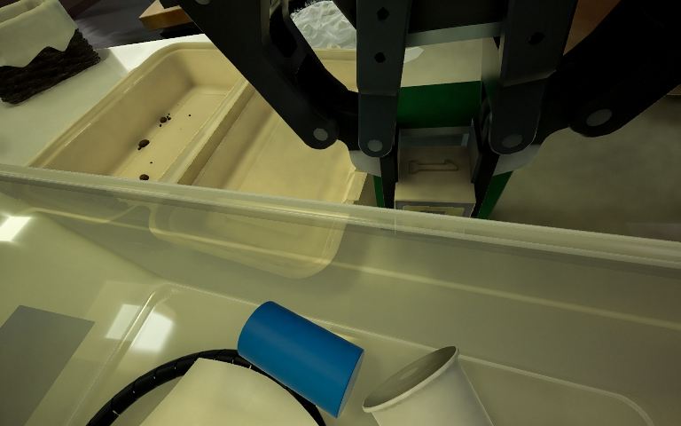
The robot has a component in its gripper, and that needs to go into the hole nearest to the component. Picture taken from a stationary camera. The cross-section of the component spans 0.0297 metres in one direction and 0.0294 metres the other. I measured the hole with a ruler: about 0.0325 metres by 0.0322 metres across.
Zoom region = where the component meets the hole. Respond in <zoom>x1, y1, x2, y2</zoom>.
<zoom>380, 120, 530, 270</zoom>
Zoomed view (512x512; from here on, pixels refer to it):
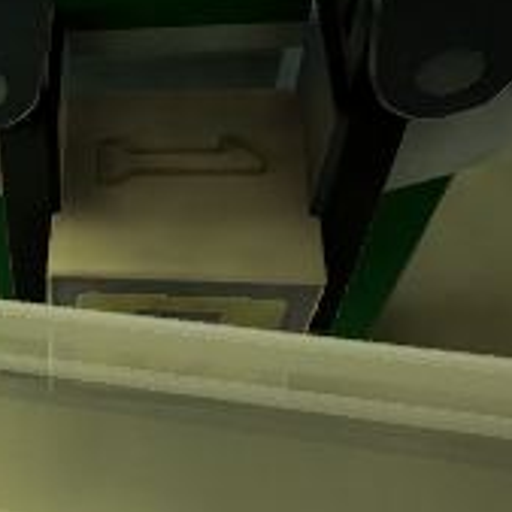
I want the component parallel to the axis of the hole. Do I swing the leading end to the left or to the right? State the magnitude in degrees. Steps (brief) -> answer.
Leading end at [168, 167]
20 mm back along its center line: [169, 282]
If it were straight, that would be at [169, 283]
The difference has a component of 0.9 px to the left
At about 8.17 px/mm, that's 0.9 / 8.17 = 0.1 mm
Its tail end leans asin(0.1 / 20) = 0° that way
Answer: 0°
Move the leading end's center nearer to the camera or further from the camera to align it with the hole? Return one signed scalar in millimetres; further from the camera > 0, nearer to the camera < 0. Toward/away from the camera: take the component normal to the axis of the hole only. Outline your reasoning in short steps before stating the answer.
Leading end at [168, 167], hole at [170, 142]
Gap along the axis ≈ 3.1 mm
Pushed straight in, it lands at [167, 151]
Its miss has a component of 8.4 px further from the camera
Scale that way ≈ 4.9 px/mm
Offset = 8.4 / 4.9 = 1.7 mm
Answer: -1.7
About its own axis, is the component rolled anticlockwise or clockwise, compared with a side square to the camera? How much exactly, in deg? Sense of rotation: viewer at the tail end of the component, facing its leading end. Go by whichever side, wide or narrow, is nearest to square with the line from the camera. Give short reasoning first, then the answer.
Across its leading end, its midline runs from [61, 167] to [280, 167]
Square to the camera, that would run from [62, 173] to [282, 160]
So it's rolled about 5° clockwise
Answer: Clockwise, 5°
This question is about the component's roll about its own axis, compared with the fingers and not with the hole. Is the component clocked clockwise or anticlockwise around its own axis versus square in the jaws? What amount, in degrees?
Clockwise, 1°
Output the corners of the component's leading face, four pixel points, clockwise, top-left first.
[61, 89], [304, 84], [261, 235], [62, 231]
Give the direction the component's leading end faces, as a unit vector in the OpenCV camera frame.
[0.18, -0.83, 0.53]
